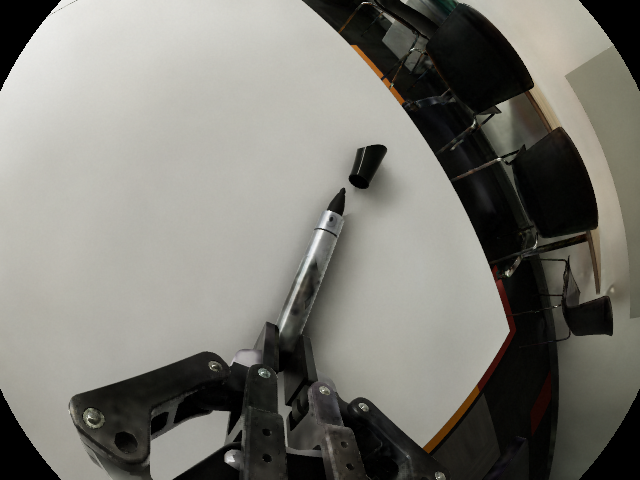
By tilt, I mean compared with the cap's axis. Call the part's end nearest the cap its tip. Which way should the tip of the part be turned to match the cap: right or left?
Right

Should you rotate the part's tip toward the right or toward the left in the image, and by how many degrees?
Toward the right, 5°

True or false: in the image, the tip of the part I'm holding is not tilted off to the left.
False

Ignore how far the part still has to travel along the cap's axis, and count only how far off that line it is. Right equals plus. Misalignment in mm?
-7.0 mm

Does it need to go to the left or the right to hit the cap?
right
